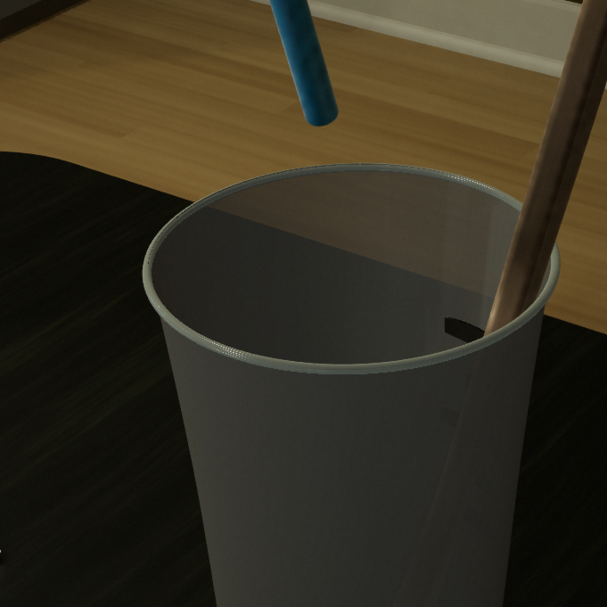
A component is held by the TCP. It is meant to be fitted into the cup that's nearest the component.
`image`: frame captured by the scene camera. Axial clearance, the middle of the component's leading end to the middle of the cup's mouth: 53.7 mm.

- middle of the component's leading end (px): (322, 117)
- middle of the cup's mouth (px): (350, 255)
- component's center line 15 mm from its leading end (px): (306, 61)
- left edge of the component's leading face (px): (306, 120)
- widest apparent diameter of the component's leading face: 35 px
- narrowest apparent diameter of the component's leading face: 22 px
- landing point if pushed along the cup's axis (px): (330, 340)
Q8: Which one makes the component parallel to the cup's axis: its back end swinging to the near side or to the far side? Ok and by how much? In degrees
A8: far side, 15°
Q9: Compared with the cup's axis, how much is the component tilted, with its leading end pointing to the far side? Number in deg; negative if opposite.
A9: 15
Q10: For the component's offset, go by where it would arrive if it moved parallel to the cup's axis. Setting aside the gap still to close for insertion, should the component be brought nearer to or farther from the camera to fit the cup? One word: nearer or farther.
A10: farther
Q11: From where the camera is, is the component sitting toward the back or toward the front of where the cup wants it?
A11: front
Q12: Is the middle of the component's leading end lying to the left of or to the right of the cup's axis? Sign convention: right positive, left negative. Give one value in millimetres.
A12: -5.1
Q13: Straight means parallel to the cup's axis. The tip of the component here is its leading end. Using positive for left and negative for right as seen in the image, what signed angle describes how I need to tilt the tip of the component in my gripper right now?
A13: 11°
